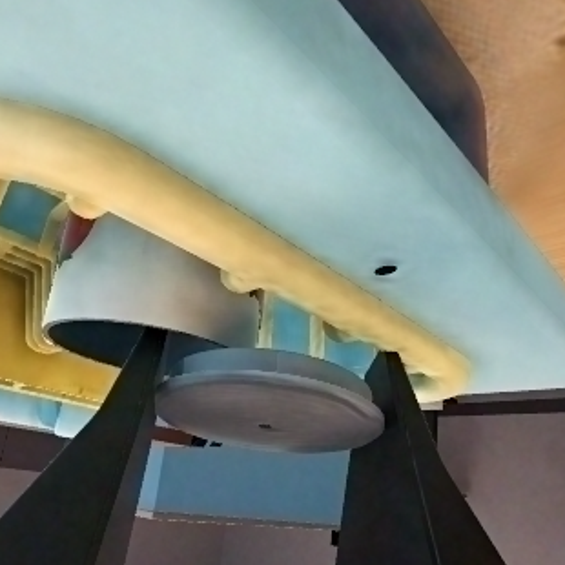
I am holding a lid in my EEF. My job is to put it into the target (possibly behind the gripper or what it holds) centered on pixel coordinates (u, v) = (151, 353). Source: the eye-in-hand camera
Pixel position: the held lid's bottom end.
[269, 390]
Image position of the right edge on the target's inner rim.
[247, 367]
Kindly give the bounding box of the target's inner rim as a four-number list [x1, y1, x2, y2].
[47, 318, 247, 377]
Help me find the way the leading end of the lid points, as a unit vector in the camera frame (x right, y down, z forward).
[0.11, -0.91, 0.39]
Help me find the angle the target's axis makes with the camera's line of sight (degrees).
76
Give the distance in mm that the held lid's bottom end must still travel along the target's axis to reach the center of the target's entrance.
6 mm
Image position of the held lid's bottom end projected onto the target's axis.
[146, 379]
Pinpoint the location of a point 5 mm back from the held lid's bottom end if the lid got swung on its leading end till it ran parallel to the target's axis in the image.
[266, 414]
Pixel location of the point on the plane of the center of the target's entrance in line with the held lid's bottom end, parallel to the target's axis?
[272, 363]
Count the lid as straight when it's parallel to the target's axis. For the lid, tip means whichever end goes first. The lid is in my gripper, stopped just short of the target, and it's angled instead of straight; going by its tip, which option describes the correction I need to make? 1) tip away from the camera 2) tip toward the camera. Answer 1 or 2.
2
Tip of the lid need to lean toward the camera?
Yes
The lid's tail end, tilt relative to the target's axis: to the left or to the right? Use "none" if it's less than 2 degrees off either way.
none
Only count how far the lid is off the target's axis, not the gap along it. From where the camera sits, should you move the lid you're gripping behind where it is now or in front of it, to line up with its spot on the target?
Behind
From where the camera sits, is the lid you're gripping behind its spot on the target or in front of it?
In front
